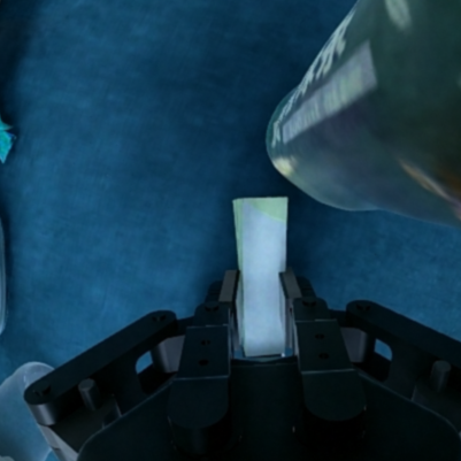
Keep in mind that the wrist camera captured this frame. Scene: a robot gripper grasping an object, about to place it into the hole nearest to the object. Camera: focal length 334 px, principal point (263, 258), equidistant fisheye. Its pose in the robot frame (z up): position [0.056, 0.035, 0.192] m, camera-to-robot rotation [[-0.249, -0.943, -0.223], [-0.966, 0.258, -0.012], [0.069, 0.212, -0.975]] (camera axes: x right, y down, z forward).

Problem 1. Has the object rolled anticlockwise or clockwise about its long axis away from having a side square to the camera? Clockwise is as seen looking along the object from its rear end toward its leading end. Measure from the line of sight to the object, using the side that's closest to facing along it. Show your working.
Across its leading end, its midline runs from (244, 353) to (282, 349)
Square to the camera, that would run from (244, 351) to (283, 351)
So it's rolled about 8° anticlockwise
Answer: Anticlockwise

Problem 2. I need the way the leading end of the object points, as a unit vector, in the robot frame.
[-0.97, 0.24, 0.01]

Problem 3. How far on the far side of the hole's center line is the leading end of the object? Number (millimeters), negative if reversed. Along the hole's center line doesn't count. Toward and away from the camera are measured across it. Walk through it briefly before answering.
Leading end at (263, 351), hole at (262, 351)
Gap along the axis ≈ 4.0 mm
Pushed straight in, it lands at (263, 358)
Its miss has a component of 6.8 px nearer to the camera
Scale that way ≈ 0.93 px/mm
Offset = 6.8 / 0.93 = 7.3 mm
Answer: -7.3

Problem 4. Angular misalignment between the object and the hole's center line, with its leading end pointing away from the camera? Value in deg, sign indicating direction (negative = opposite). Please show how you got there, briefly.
If it were straight, the object would be seen about 62° from end-on
It's seen about 62° from end-on
Its rear end leans 62 - 62 = 0°
Answer: 0

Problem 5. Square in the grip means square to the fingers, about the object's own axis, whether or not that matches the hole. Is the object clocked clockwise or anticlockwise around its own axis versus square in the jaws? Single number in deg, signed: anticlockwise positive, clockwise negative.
7

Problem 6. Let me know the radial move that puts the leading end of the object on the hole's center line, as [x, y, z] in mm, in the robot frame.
[0.0, 0.0, -7.4]

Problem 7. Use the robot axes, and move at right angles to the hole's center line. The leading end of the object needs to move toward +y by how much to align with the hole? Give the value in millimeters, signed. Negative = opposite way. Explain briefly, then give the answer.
Move to the right ≈ -0.5 mm, along [-0.24, -0.97, 0.07]
Move further from the camera ≈ 7.4 mm, along [-0.02, -0.06, -1.00]
y: -0.5 × -0.97 + 7.4 × -0.06 = 0.0 mm
Answer: 0.0
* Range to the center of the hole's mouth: 17.7 cm
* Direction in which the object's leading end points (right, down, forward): [0.01, 0.98, 0.20]
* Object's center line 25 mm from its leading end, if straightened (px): (263, 304)
